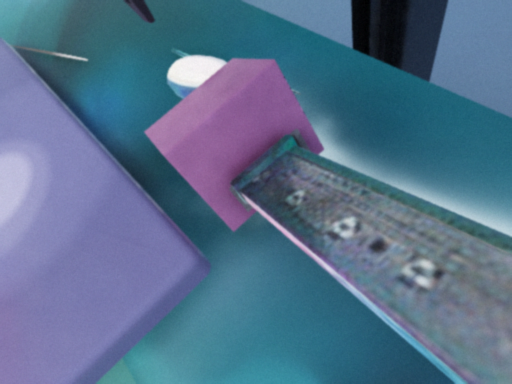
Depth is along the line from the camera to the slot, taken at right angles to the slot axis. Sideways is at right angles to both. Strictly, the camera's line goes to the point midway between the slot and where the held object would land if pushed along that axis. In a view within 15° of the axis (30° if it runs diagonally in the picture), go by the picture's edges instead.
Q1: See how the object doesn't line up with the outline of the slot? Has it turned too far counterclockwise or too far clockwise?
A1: clockwise
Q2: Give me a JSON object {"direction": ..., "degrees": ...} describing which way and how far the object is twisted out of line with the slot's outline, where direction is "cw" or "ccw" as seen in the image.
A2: {"direction": "cw", "degrees": 1.7}
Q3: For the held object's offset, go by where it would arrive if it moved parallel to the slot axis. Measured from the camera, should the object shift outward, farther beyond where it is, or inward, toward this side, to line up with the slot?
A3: Outward
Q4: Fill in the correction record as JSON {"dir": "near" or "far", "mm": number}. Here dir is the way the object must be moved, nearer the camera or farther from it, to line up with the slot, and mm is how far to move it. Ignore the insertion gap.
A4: {"dir": "far", "mm": 7}
